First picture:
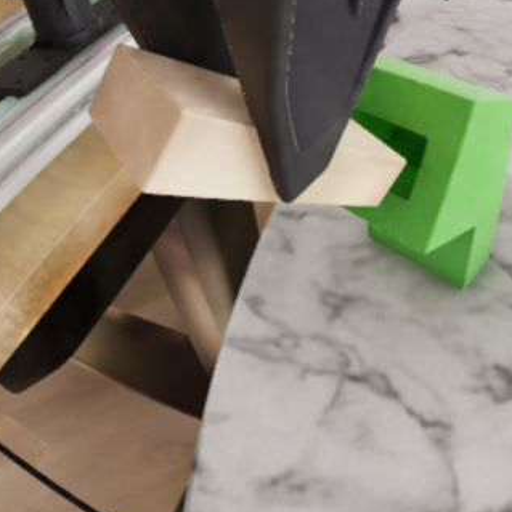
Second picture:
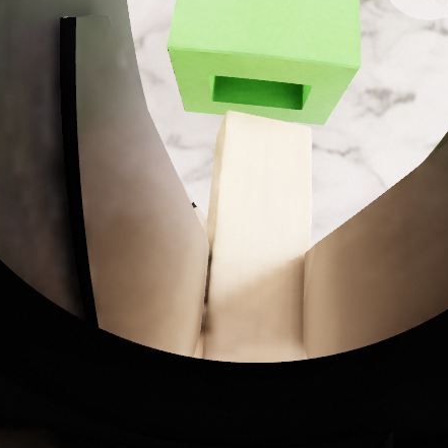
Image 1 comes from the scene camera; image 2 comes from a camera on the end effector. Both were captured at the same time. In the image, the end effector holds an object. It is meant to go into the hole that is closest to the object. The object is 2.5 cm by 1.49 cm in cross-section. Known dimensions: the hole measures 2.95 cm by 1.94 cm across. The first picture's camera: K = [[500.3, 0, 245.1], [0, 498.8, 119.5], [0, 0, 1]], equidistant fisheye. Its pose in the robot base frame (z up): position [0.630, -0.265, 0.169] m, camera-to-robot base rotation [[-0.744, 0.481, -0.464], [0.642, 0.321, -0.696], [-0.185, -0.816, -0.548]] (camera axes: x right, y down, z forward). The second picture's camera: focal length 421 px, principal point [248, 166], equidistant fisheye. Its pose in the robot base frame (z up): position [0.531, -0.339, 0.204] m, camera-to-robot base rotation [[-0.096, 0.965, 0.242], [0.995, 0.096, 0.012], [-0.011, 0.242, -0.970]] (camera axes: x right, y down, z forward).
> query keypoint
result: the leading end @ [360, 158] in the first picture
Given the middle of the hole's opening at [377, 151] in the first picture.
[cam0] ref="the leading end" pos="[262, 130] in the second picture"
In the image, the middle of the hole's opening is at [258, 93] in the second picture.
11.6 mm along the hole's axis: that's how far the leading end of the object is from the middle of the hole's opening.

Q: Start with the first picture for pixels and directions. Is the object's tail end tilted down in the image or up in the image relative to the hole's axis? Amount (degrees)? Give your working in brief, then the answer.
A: Leading end at [360, 158]
50 mm back along its center line: [232, 133]
If it were straight, that would be at [216, 182]
The difference has a component of 45.6 px up in the image
At about 5.03 px/mm, that's 45.6 / 5.03 = 9.1 mm
Its tail end leans asin(9.1 / 50) = 10° that way, so its leading end points down in the image
Answer: up, 10°
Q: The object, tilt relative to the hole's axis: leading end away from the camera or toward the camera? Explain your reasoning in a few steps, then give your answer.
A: Leading end at [360, 158]
50 mm back along its center line: [232, 133]
If it were straight, that would be at [216, 182]
The difference has a component of 19.4 px toward the camera
At about 3.18 px/mm, that's 19.4 / 3.18 = 6.1 mm
Its tail end leans asin(6.1 / 50) = 7° that way, so its leading end points away from the camera
Answer: away
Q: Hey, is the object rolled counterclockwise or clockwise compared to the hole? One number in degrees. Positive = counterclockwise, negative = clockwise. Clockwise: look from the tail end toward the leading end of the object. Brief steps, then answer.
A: Across its leading end, its midline runs from [346, 180] to [374, 135]
Matched to the hole, that would run from [350, 183] to [370, 133]
So it's rolled about 12° clockwise
Answer: -12
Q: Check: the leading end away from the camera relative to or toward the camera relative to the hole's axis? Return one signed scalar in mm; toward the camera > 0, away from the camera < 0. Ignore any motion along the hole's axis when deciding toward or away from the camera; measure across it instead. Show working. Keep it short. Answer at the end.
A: The first picture: leading end at [360, 158], hole at [377, 151]
The second picture: leading end at [262, 130], hole at [258, 93]
Let g be the gap along the axis, d the offset away from the first picture's camera, and s the offset downward in the first picture
s ≈ 1.1 mm
In the first picture it looks 4.8 mm out along the axis: 0.55 g + 0.83 d - 0.01 s = 4.8
In the second picture it looks 10.6 mm out along the axis: 0.91 g + 0.19 d + 0.36 s = 10.6
Solving: g = 11.6 mm, d = -1.9 mm
Answer: 1.9
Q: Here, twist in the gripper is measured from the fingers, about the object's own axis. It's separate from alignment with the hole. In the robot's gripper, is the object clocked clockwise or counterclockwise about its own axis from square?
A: clockwise
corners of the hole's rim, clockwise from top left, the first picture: [346, 104], [428, 137], [408, 201], [331, 162]
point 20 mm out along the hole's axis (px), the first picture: [335, 158]
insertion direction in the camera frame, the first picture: [0.74, -0.04, 0.67]
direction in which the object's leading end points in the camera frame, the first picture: [0.67, 0.16, 0.72]
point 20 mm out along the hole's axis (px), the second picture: [252, 157]
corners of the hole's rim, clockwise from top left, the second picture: [208, 74], [312, 85], [301, 110], [211, 101]
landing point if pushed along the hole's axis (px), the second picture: [265, 94]
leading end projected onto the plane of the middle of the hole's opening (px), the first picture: [383, 154]
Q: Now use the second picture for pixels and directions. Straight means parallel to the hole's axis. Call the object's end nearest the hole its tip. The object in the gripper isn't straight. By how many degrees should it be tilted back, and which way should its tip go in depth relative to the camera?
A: 13°, tip toward the camera
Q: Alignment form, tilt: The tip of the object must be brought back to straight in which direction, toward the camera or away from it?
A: The tip must be brought back 13° toward the camera.
